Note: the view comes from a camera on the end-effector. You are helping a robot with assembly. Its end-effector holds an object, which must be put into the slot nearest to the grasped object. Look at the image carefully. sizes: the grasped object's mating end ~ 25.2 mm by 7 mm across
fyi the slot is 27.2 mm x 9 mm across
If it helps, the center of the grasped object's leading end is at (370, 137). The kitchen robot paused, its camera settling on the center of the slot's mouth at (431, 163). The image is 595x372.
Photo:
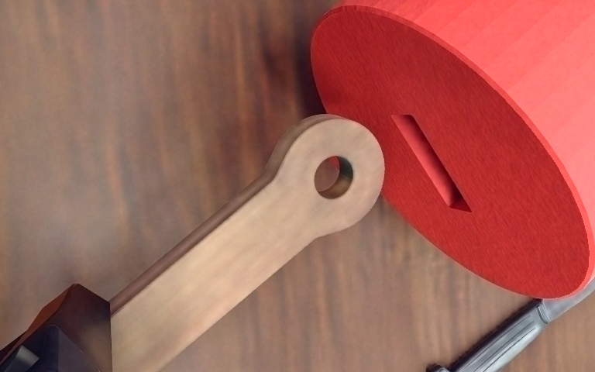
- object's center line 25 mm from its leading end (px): (284, 209)
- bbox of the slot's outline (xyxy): [389, 114, 472, 212]
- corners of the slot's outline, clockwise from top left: (389, 114), (411, 114), (472, 212), (448, 207)
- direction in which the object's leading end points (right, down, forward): [0.76, -0.63, 0.18]
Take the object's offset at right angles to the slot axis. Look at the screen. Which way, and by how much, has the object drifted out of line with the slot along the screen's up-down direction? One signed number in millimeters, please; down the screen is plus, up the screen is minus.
-13.3 mm
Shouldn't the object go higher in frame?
No
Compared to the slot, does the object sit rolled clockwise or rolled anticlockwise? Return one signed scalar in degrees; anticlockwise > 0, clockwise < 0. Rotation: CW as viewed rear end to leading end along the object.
-8.3
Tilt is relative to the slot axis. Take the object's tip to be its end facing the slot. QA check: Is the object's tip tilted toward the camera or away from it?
The tip is tilted 3.6° toward the camera.
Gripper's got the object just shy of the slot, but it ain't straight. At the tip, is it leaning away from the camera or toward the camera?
Toward
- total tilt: 3.7 deg
